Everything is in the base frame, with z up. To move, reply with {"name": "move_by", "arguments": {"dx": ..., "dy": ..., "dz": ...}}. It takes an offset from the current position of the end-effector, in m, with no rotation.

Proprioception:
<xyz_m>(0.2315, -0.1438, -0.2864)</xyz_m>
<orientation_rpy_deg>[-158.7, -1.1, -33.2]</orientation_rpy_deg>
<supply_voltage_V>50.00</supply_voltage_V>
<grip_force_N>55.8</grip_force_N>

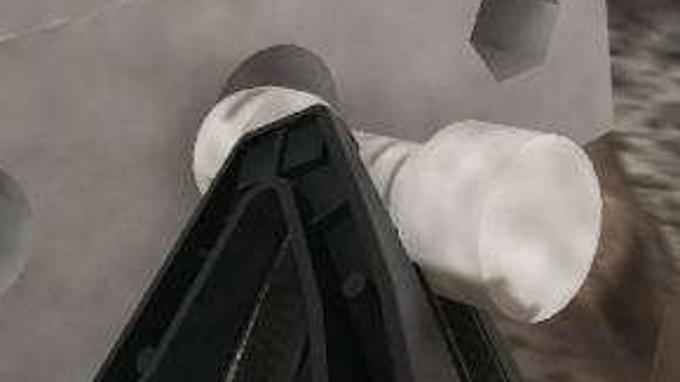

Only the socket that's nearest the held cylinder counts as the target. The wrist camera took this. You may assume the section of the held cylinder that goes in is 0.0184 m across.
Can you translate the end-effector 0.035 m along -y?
{"name": "move_by", "arguments": {"dx": 0.0000, "dy": -0.0350, "dz": 0.0000}}
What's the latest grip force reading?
55.8 N
